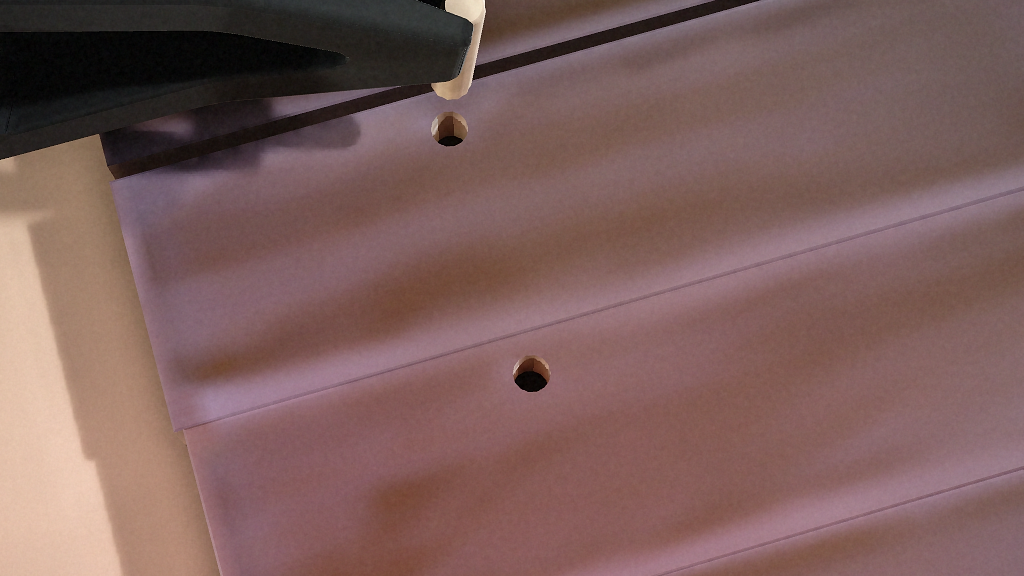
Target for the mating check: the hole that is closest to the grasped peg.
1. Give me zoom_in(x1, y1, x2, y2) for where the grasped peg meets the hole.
zoom_in(390, 10, 530, 150)
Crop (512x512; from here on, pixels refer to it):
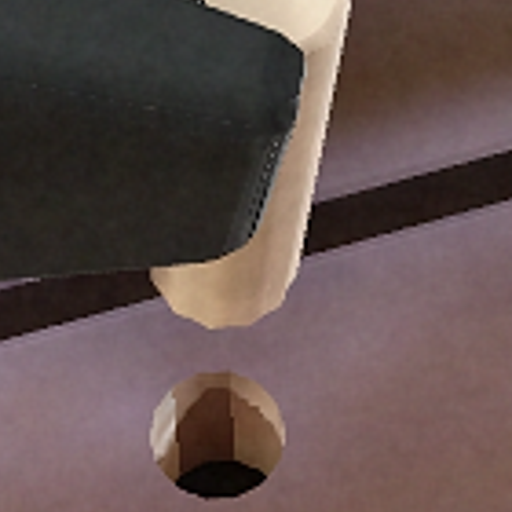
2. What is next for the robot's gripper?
Swing the grasped peg's upper end 4 degrees left, pivoting on its bottom. Move the grasped peg 0.6 mm left. Then push it straight in.
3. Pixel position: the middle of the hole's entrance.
(217, 435)
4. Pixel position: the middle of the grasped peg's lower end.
(221, 264)
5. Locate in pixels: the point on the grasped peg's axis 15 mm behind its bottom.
(244, 130)
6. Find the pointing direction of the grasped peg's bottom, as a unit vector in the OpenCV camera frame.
[-0.08, 0.23, 0.97]
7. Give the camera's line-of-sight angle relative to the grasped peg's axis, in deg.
19
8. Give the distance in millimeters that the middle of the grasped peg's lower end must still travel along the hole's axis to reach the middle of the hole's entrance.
21.9 mm
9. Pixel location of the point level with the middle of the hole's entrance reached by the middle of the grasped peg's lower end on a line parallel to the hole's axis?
(231, 434)
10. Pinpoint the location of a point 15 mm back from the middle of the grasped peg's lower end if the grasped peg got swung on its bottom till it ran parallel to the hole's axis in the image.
(214, 132)
